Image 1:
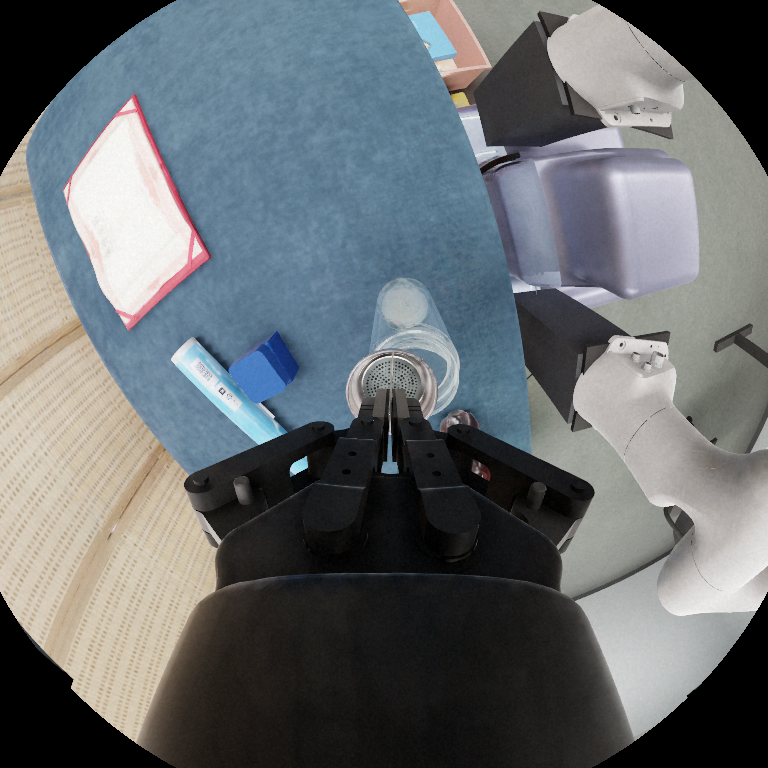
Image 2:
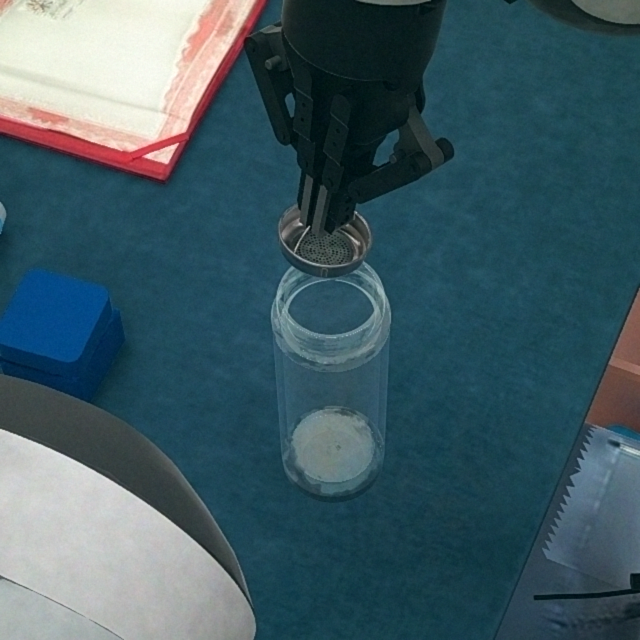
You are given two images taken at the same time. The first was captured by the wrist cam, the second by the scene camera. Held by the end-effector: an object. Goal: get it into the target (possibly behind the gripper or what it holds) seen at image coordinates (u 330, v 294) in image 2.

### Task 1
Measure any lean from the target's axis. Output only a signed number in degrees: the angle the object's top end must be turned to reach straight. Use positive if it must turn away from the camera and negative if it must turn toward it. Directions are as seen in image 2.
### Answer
-8

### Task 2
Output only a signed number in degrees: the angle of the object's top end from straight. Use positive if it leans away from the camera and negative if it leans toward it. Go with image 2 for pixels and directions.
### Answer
8

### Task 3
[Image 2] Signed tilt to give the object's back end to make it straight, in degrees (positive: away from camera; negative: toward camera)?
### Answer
-8°

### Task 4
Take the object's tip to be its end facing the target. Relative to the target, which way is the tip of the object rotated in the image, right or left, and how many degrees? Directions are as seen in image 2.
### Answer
Left, 8 degrees

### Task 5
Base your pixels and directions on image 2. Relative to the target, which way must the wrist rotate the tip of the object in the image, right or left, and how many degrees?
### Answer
Right, 8 degrees

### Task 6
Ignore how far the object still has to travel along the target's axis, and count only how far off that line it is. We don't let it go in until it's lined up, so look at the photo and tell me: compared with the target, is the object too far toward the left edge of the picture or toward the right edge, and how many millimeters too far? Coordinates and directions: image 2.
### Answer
Toward the left edge, 5 mm

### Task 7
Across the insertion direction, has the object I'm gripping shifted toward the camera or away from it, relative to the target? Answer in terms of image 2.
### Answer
It has shifted away from the camera.

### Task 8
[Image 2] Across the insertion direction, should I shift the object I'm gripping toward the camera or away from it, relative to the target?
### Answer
I should shift it toward the camera.
